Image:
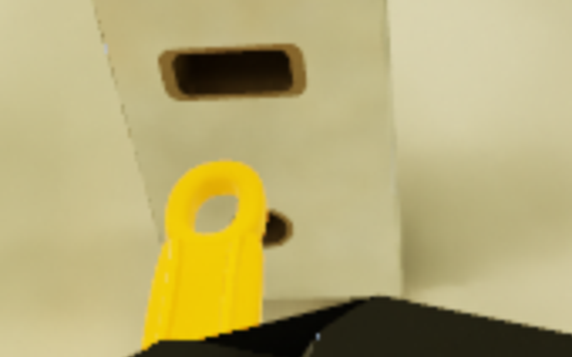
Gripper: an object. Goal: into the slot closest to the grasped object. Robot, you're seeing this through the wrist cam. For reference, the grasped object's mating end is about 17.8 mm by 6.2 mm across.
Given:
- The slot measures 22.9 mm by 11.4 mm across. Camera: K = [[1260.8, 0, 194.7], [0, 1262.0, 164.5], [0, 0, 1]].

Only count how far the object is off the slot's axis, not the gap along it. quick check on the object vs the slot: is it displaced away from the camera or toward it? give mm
away from the camera, 4.5 mm
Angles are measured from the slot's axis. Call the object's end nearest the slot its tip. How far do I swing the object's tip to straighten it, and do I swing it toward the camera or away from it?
7°, toward the camera
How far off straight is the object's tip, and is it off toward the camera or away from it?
7°, away from the camera
